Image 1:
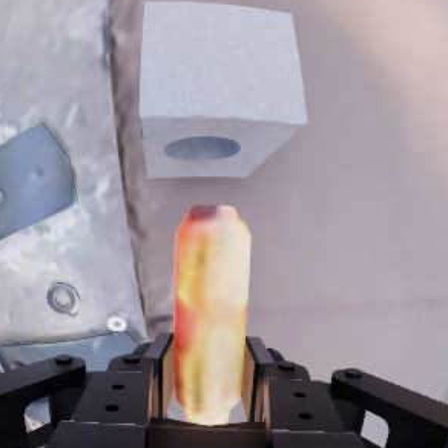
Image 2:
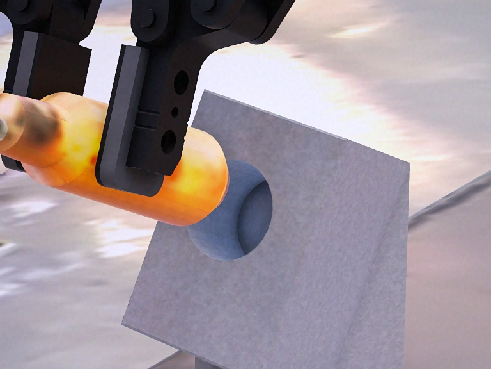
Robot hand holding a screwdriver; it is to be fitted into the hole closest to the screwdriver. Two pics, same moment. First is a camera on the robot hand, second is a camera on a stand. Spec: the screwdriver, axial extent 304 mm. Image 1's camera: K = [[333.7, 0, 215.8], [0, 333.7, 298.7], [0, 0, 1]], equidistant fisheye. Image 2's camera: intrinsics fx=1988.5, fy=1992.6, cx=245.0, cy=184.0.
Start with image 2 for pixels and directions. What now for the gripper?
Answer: Swing the screwdriver's tail end 4° towards the camera, pivoting on its leading end. Shift the screwdriver 6.0 mm down in the image and 3.3 mm away from the camera. Then guide it straight in.

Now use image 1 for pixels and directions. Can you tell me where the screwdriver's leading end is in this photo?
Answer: (214, 208)

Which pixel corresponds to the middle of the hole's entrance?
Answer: (202, 150)

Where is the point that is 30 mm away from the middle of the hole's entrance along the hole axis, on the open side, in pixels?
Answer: (204, 224)

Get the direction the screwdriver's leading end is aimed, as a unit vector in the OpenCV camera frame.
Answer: [0.04, -0.99, -0.12]

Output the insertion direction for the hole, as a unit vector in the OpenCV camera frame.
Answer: [-0.04, -0.99, -0.12]

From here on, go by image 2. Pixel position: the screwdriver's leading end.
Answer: (203, 182)

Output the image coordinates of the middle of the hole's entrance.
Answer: (228, 210)

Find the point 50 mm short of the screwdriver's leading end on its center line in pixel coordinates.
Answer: (104, 154)

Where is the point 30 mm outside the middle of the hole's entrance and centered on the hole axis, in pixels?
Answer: (180, 197)

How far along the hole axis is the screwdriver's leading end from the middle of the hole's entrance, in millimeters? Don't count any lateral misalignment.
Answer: 25.0 mm

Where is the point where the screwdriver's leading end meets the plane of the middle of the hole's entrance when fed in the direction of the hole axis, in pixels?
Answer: (242, 193)

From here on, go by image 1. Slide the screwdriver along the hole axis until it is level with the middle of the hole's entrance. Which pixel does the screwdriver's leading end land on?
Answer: (211, 144)

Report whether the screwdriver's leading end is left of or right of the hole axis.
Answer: right
